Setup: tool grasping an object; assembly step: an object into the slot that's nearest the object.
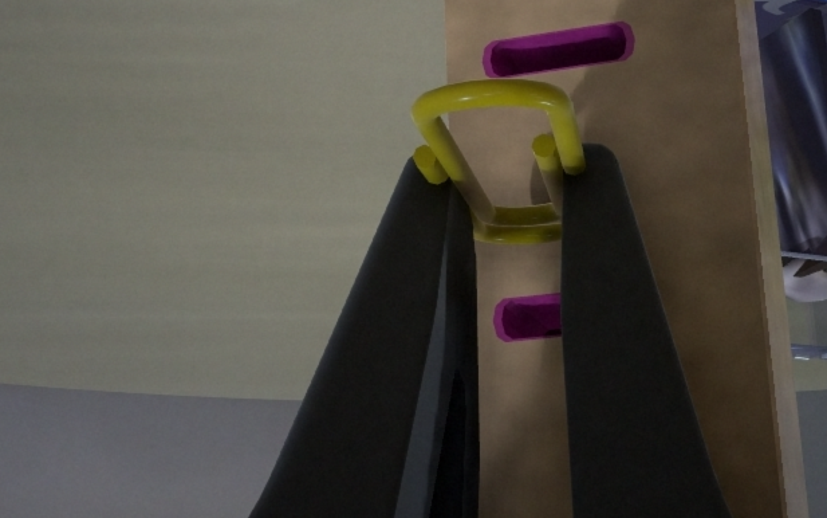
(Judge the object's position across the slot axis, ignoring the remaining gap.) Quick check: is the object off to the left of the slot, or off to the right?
It's off to the left.

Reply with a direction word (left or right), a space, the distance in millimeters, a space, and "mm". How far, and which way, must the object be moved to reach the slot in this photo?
right 2.6 mm

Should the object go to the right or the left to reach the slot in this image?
The right

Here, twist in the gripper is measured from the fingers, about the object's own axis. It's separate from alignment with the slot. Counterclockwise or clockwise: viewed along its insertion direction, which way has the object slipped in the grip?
It has slipped counterclockwise in the grip.

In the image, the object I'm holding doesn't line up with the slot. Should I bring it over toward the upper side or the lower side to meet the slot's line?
lower

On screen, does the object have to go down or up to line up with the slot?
Down

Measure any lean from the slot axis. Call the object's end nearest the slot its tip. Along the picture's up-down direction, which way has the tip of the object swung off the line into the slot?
Upward

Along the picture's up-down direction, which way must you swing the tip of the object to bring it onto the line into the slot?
Downward

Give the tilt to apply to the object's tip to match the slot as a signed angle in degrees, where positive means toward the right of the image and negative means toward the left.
+10°
